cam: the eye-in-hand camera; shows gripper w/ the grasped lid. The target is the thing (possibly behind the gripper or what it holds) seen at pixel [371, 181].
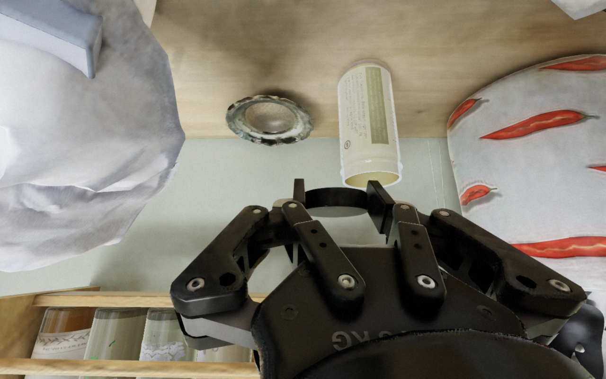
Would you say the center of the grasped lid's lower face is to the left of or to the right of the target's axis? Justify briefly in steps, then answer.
Leading end at [333, 196], target at [371, 181]
Gap along the axis ≈ 13.0 mm
Pushed straight on, it lands at [332, 180]
Its miss has a component of 38.2 px to the left
Scale that way ≈ 1.3 px/mm
Offset = 38.2 / 1.3 = 29.4 mm
=> left
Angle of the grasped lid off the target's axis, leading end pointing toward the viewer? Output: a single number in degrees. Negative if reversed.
1
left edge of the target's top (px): [341, 183]
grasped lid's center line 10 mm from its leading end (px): [333, 209]
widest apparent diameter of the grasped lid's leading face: 67 px
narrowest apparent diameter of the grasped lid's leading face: 16 px
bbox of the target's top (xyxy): [342, 170, 402, 189]
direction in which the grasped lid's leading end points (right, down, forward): [0.01, -0.96, 0.27]
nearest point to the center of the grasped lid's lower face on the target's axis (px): [372, 197]
